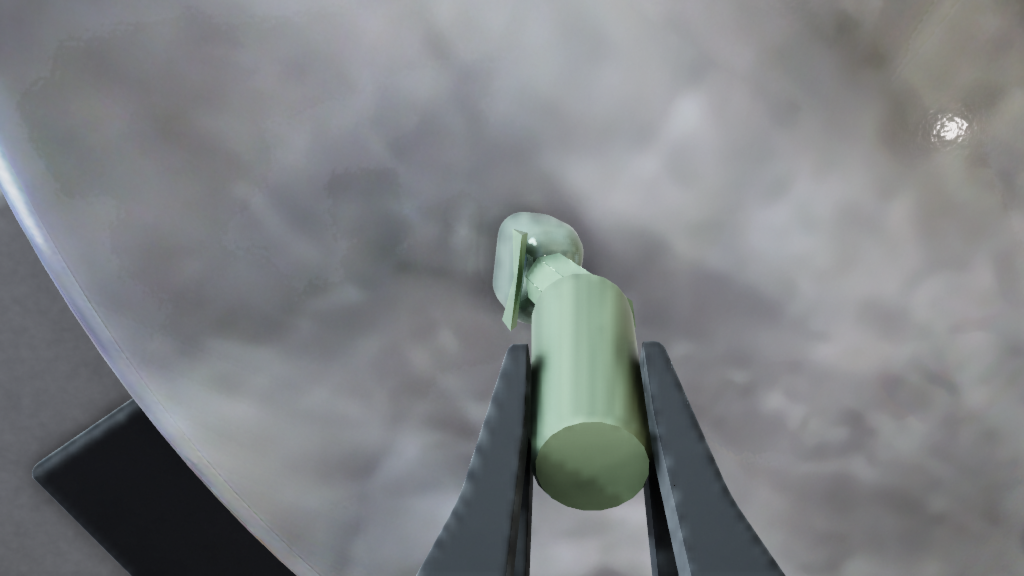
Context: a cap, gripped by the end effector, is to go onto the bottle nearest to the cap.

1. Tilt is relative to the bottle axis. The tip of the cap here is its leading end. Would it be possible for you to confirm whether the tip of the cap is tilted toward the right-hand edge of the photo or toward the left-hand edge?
It is tilted toward the right-hand edge.

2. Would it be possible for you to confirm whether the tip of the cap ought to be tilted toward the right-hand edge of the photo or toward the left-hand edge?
It ought to be tilted toward the left-hand edge.

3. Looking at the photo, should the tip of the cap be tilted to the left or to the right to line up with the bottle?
To the left.

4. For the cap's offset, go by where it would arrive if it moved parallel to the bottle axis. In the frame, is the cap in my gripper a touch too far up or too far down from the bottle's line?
up

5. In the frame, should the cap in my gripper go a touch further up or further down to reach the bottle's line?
down

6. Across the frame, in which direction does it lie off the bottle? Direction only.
left

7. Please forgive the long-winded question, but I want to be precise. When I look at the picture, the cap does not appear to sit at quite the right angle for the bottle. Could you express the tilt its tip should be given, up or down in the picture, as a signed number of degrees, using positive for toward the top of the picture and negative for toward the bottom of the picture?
-14°
